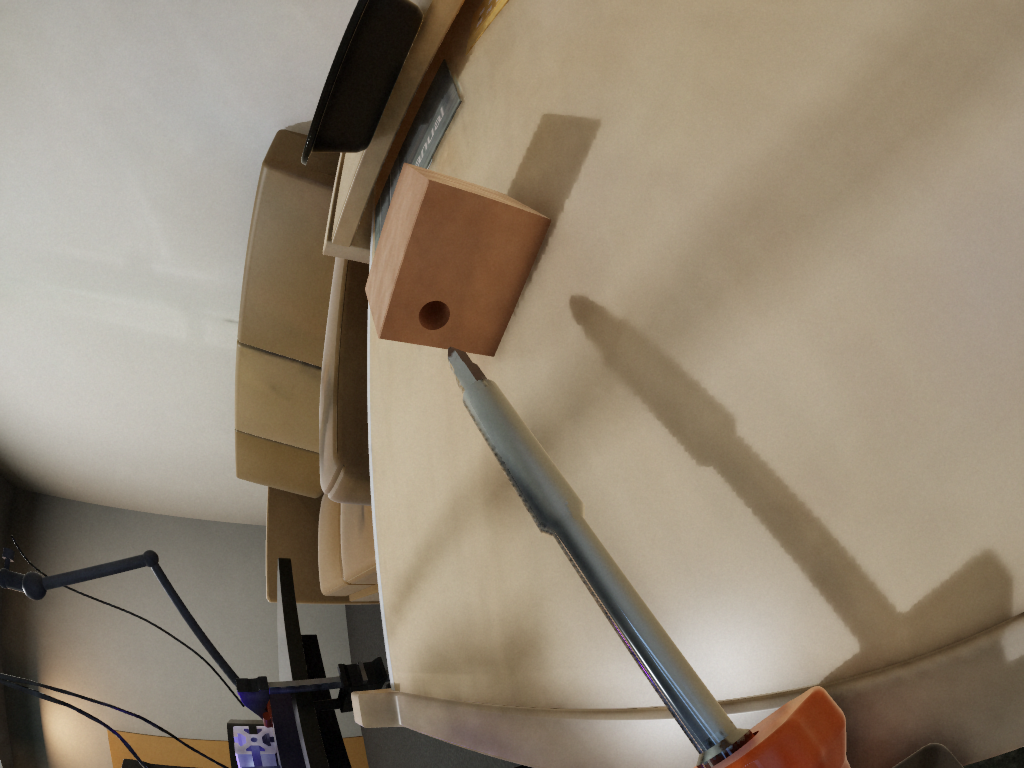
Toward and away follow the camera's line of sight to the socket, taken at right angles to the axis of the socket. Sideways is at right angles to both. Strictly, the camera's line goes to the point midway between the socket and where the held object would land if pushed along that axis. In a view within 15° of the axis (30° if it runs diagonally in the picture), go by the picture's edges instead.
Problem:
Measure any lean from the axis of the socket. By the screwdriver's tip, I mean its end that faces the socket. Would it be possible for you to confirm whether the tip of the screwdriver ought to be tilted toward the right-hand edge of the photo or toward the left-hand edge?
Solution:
It ought to be tilted toward the right-hand edge.
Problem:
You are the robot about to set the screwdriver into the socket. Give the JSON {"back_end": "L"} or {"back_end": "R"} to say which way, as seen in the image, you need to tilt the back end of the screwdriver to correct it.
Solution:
{"back_end": "L"}
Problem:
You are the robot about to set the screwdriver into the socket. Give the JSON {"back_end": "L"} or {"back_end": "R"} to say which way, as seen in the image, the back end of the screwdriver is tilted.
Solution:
{"back_end": "R"}
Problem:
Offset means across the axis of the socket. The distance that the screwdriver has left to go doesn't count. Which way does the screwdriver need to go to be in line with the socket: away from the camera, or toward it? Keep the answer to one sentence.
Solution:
It needs to go away from the camera.
